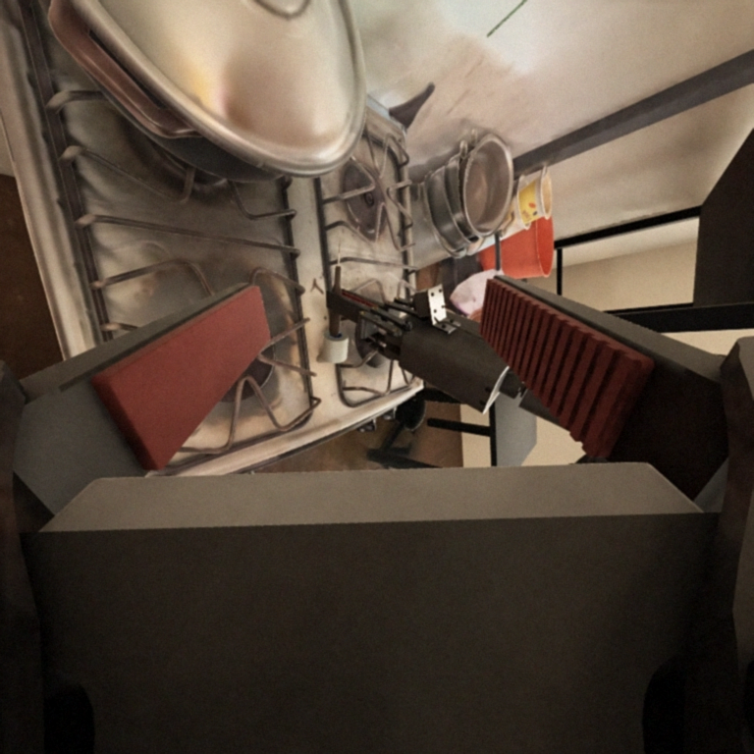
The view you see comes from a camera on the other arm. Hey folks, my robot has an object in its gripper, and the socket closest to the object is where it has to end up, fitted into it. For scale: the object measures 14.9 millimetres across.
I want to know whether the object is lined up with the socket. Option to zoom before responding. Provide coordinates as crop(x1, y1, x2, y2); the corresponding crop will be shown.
crop(300, 280, 400, 380)
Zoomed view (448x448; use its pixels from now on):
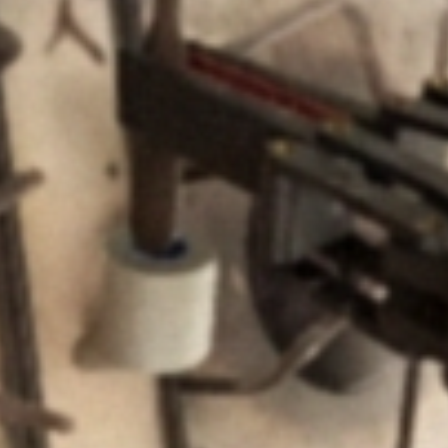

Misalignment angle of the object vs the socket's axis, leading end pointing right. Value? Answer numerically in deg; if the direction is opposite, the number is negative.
-0.6

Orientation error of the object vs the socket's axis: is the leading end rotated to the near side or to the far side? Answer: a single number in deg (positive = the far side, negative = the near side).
+0.4

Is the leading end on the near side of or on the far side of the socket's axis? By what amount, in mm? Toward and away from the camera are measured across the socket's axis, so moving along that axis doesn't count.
Can't tell exactly from this view: somewhere between 7 mm to the near side and 5 mm to the far side. A closer look or another angle would help.

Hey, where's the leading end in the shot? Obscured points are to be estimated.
(151,245)

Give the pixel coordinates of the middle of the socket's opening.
(160,246)

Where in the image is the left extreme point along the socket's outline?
(132,244)

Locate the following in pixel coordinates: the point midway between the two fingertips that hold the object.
(152,81)

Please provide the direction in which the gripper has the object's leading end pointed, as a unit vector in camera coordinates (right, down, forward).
[-0.15, 0.78, 0.61]

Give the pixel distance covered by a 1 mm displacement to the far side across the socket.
1.6

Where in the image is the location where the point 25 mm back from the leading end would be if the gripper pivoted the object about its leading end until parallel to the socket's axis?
(155,173)

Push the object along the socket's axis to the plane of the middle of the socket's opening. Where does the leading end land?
(151,246)
